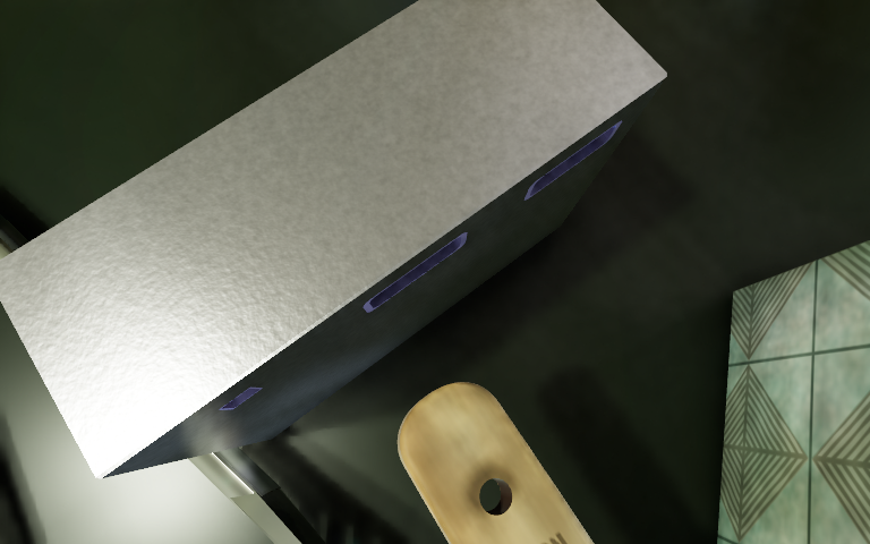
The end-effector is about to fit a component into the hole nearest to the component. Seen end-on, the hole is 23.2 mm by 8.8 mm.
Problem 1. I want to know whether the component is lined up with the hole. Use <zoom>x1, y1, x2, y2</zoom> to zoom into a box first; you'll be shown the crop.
<zoom>160, 114, 590, 544</zoom>
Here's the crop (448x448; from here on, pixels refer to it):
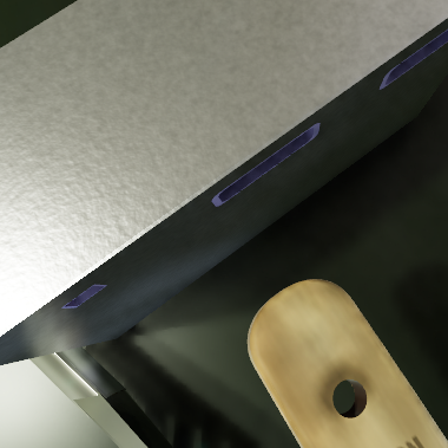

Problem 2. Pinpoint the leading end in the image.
(278, 292)

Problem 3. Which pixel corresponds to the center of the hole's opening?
(267, 165)

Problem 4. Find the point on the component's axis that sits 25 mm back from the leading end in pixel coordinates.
(354, 413)

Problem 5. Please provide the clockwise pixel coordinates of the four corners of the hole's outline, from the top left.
(217, 195), (314, 125), (312, 138), (222, 203)

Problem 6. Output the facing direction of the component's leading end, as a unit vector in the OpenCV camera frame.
[-0.55, -0.81, 0.19]

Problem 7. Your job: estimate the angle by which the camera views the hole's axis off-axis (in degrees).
77°

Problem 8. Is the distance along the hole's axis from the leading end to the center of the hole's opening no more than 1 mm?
no

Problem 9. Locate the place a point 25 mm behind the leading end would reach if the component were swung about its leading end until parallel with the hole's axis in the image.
(361, 408)

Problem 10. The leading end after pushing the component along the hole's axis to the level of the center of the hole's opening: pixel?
(214, 202)

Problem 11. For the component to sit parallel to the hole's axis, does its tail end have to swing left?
no

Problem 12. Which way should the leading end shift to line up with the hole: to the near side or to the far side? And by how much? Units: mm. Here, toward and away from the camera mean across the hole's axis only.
far side, 1 mm

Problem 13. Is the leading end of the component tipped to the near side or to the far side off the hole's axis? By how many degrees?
near side, 1°

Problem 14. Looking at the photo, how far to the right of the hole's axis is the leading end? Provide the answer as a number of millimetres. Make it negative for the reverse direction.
-13

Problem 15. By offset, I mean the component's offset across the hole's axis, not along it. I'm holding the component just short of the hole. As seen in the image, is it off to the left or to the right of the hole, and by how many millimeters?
To the left, 13 mm

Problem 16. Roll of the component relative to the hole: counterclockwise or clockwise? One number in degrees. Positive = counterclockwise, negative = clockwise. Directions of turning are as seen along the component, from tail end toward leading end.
-11
